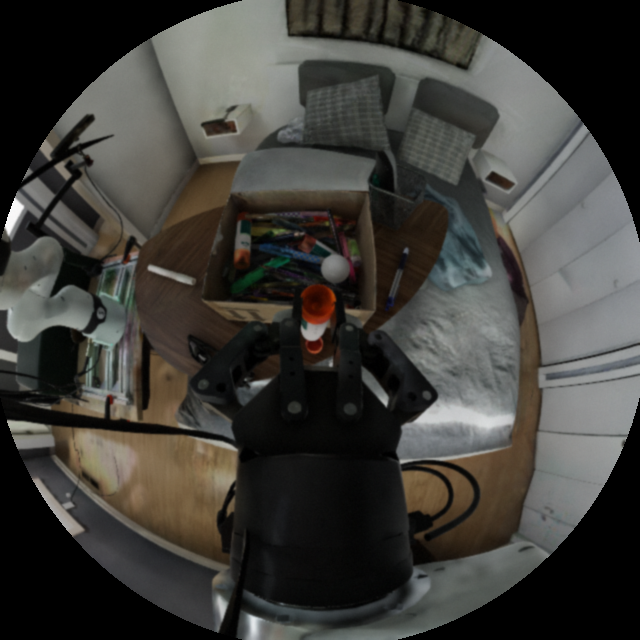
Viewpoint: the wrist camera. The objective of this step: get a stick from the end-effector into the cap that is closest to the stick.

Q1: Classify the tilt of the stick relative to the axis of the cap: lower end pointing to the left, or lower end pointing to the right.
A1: left
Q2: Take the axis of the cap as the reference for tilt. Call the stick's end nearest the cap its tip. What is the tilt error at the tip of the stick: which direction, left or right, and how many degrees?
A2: Left, 5°
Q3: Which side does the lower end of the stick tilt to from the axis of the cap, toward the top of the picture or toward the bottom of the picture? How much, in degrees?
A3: 0°
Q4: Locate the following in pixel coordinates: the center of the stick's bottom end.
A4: [311, 330]
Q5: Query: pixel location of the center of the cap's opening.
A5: [314, 343]
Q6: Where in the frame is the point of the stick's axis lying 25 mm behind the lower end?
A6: [313, 325]
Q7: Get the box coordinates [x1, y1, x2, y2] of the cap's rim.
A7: [306, 335, 322, 350]
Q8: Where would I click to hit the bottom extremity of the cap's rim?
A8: [314, 351]
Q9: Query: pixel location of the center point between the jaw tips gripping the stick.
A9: [316, 298]
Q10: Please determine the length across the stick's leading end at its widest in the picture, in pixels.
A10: 21
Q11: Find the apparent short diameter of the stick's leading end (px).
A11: 20
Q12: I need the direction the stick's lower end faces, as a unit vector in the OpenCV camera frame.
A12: [-0.08, 0.27, 0.96]
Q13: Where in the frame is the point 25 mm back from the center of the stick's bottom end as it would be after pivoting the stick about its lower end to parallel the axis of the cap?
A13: [311, 325]
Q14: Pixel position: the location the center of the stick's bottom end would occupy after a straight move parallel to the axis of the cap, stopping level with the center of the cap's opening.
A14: [314, 342]
